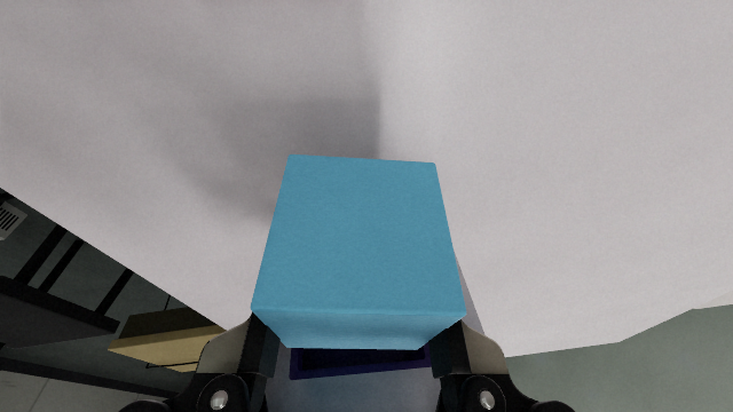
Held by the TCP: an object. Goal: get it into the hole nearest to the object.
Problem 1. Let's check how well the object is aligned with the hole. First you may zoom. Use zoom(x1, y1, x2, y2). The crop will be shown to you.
zoom(200, 132, 480, 412)
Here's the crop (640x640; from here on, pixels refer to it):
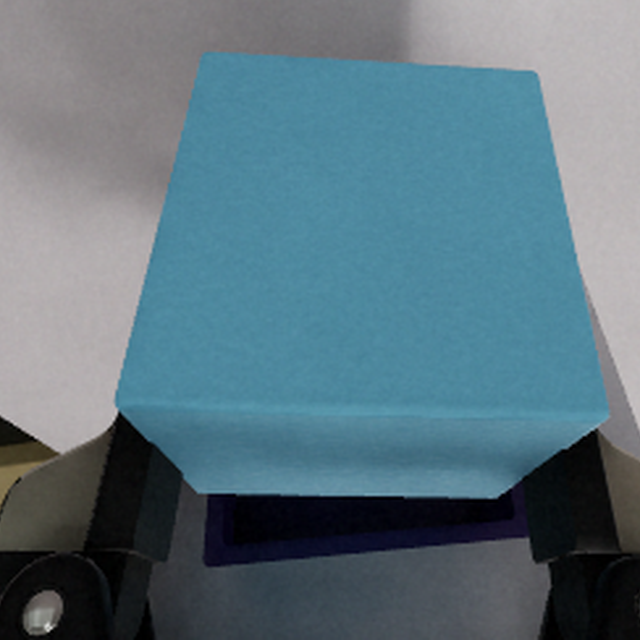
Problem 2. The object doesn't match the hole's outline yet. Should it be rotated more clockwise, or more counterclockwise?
It should be rotated more counterclockwise.
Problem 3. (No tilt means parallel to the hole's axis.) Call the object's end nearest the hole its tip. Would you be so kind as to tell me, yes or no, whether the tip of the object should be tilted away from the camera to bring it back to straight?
No
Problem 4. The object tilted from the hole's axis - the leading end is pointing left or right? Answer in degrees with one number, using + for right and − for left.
1
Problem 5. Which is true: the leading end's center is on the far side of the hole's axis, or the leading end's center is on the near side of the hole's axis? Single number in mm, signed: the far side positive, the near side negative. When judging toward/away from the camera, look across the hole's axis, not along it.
2.6
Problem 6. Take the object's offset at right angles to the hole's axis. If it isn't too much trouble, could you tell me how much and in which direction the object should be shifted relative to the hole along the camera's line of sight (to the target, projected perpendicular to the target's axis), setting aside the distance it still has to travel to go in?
2.6 mm toward the camera
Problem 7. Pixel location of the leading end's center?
(353, 346)
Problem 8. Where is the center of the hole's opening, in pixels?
(362, 385)
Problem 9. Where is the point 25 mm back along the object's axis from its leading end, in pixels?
(359, 300)
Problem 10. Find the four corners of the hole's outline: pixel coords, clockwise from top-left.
(237, 278), (462, 272), (516, 519), (221, 546)
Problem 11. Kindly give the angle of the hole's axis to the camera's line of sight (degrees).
23
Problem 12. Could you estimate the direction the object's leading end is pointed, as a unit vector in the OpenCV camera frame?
[-0.08, 0.59, 0.80]
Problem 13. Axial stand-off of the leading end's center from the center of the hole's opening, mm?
14.1 mm
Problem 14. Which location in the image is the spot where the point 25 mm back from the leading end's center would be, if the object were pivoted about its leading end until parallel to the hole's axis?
(363, 288)
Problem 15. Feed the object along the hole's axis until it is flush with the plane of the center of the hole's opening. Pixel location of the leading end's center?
(349, 373)
